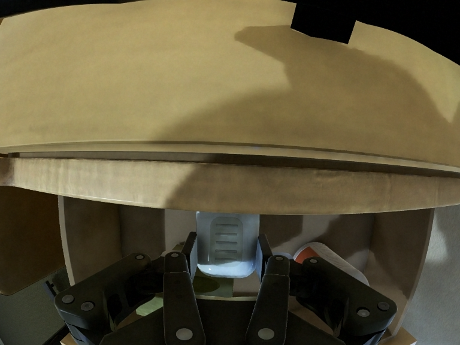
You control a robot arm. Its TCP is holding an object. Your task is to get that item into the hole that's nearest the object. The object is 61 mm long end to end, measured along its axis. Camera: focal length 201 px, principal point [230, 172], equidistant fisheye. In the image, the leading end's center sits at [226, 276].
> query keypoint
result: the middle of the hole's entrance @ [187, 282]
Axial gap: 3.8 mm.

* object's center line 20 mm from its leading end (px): [226, 252]
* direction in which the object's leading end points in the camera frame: [-0.03, 1.00, -0.08]
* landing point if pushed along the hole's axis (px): [226, 281]
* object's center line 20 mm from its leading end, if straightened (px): [227, 253]

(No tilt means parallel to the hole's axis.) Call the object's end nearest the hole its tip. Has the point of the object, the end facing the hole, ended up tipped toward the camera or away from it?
Toward the camera

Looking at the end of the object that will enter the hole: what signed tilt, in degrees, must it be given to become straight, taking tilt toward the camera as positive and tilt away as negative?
-4°

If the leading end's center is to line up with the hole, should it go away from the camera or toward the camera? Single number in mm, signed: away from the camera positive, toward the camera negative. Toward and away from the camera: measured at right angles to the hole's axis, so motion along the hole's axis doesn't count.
-4.2

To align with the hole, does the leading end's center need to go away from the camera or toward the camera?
toward
